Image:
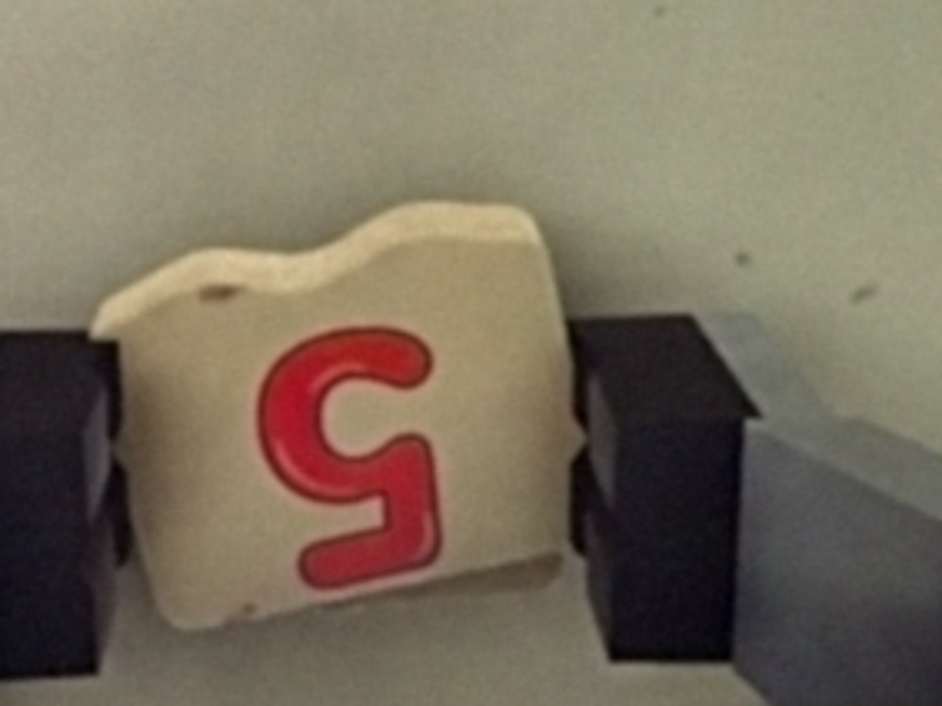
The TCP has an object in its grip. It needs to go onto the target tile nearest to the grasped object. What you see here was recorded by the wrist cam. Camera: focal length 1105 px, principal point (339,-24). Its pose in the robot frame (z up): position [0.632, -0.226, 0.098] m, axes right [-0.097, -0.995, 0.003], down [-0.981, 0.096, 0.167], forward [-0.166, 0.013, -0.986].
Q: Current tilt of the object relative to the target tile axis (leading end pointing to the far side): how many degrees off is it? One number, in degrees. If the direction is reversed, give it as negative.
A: -0.6
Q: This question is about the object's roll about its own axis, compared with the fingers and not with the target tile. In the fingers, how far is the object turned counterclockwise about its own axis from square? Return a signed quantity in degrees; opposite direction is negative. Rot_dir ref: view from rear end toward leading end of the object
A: +12.3
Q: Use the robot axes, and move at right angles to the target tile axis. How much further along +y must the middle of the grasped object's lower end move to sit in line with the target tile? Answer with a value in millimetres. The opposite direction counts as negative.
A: +0.5
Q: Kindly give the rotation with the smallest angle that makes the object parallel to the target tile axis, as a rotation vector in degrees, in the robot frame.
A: [0, 1, 0]
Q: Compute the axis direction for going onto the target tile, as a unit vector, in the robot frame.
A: [0.00, 0.00, -1.00]
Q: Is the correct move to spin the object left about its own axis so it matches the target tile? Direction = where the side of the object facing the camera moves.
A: no
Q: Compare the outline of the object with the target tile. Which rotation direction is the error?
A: Counterclockwise
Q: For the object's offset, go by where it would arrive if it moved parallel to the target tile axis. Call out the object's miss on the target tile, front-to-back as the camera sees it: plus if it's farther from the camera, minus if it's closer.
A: -8.8 mm
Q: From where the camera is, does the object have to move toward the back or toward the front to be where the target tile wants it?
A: back
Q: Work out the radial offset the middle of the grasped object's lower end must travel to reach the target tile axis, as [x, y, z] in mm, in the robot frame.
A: [-8.8, 0.5, 0.0]
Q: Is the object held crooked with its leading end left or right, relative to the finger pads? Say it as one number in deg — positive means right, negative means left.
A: 0.0
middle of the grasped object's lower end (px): (344,387)
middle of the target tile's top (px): (347,462)
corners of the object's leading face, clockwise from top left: (85,277), (524,177), (592,492), (176,583)
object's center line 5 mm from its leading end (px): (345,422)
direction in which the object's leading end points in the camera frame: [-0.01, -0.18, 0.98]
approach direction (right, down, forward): [0.00, -0.17, 0.99]
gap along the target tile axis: 3.3 mm
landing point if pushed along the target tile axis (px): (344,366)
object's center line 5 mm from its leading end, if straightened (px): (344,422)
